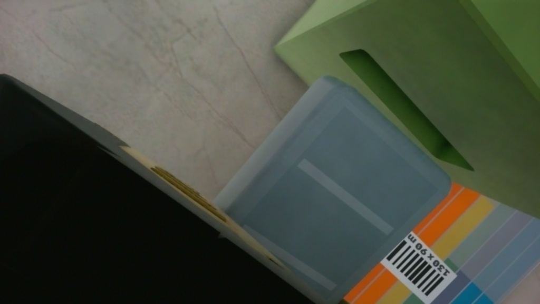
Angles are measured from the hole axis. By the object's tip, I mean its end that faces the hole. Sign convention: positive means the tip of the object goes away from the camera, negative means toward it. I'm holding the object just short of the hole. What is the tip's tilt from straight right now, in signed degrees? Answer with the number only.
-9
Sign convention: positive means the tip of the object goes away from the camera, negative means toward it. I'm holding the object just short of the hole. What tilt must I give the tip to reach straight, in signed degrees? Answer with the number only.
9
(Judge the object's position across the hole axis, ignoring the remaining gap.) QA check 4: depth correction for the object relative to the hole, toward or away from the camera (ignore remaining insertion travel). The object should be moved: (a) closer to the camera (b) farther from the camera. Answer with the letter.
b
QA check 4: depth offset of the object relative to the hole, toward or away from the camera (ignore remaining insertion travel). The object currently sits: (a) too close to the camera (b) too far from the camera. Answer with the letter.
a
